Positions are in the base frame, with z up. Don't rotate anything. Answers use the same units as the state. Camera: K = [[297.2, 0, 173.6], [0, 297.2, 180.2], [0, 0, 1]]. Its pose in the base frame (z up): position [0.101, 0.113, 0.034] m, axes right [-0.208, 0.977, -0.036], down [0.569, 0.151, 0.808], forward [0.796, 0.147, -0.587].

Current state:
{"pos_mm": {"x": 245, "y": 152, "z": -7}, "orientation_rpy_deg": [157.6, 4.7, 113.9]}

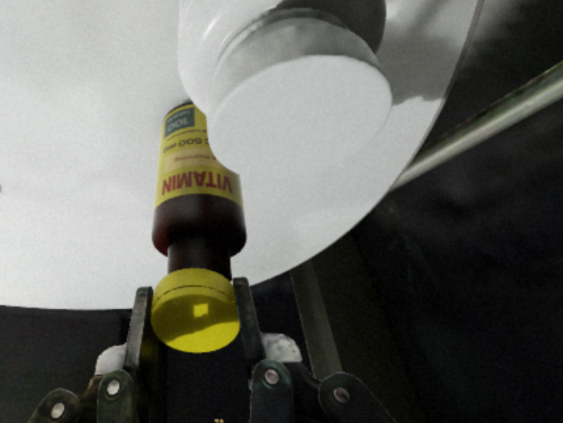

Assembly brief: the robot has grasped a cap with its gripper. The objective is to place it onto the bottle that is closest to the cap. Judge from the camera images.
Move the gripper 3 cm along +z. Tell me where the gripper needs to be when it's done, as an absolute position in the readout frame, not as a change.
{"x": 245, "y": 152, "z": 23}
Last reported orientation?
[157.6, 4.7, 113.9]
